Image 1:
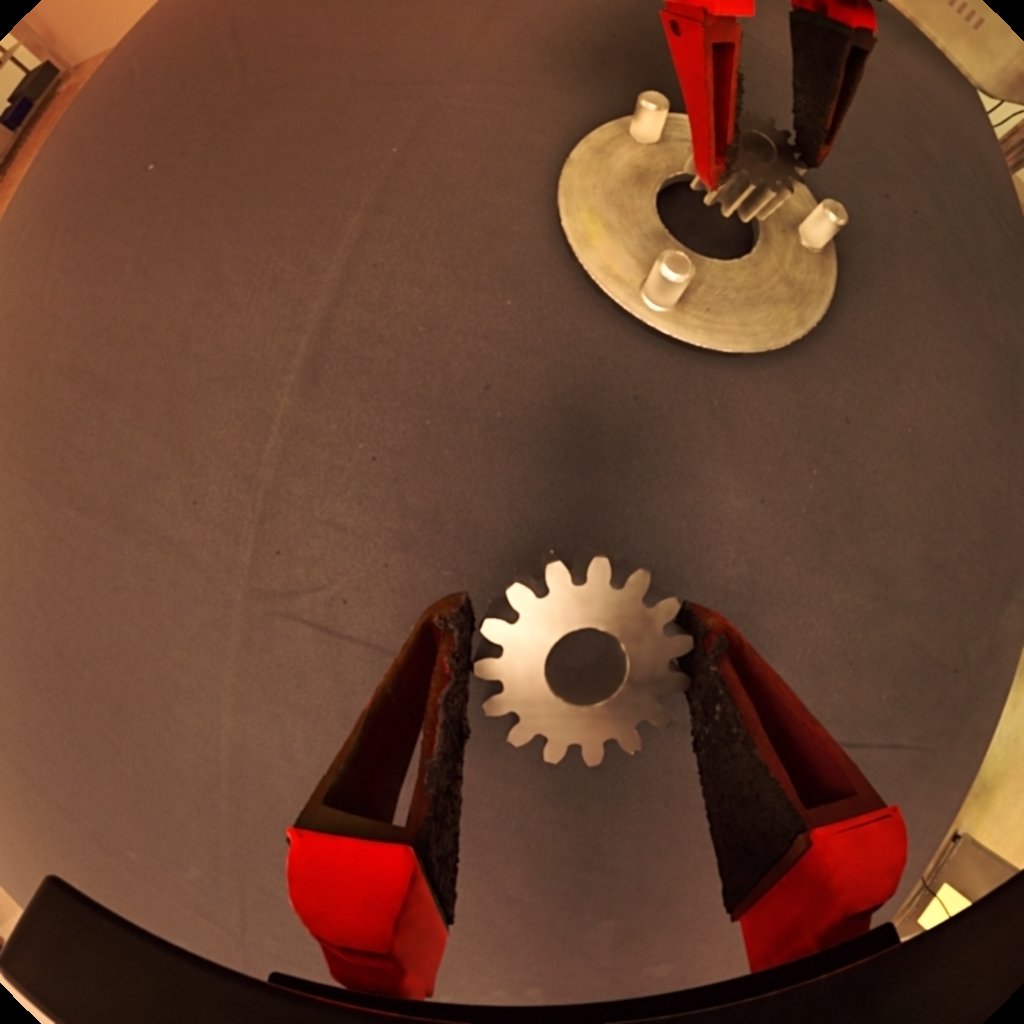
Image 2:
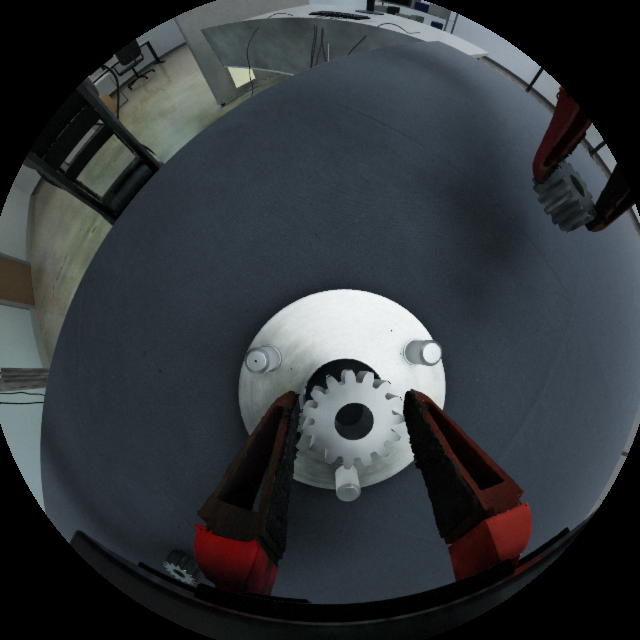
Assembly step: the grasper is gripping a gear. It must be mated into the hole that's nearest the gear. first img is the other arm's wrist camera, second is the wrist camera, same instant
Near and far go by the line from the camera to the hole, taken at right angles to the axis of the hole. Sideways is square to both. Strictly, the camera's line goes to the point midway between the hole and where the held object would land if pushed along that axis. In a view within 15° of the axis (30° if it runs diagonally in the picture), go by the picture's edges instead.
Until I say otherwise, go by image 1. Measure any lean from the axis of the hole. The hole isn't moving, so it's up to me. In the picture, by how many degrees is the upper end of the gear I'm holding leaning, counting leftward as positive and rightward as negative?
-5°
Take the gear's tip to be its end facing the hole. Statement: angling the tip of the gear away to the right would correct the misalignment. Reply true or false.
true
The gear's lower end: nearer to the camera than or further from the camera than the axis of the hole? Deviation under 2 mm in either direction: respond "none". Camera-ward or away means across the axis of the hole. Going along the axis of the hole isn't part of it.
none
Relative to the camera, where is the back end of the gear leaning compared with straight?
Toward the camera
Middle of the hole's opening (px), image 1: (709, 213)
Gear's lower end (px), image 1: (731, 178)
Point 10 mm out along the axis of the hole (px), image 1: (716, 201)
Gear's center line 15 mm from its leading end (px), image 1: (747, 159)
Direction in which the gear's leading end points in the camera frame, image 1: [-0.01, -0.11, 0.99]
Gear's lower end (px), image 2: (348, 411)
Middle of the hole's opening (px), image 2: (344, 399)
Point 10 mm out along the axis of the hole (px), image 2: (346, 403)
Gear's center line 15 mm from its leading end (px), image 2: (351, 416)
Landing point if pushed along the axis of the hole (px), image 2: (344, 398)
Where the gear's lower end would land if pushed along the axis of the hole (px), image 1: (710, 213)
